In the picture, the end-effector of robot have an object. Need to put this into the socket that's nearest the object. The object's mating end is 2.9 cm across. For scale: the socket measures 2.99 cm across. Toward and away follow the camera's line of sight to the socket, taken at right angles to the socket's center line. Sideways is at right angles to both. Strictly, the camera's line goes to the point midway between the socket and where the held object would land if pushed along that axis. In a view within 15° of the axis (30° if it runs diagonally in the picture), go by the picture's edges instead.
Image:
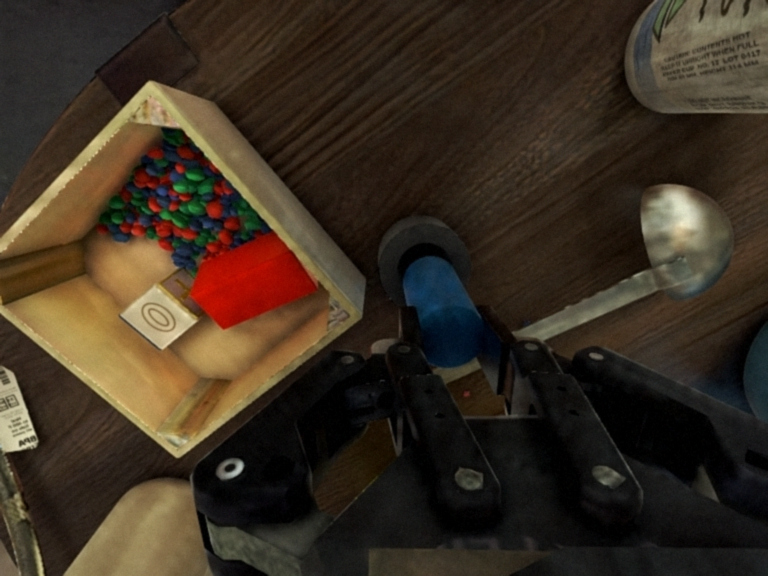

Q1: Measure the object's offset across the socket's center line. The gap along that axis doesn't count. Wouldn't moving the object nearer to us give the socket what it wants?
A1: Yes
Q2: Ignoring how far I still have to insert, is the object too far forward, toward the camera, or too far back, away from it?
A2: It's too far back.
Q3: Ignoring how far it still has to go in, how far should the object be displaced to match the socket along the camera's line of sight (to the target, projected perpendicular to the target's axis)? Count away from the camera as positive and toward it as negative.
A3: -6.2 mm
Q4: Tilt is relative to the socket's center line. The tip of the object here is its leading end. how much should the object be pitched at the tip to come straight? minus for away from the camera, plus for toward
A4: -5°
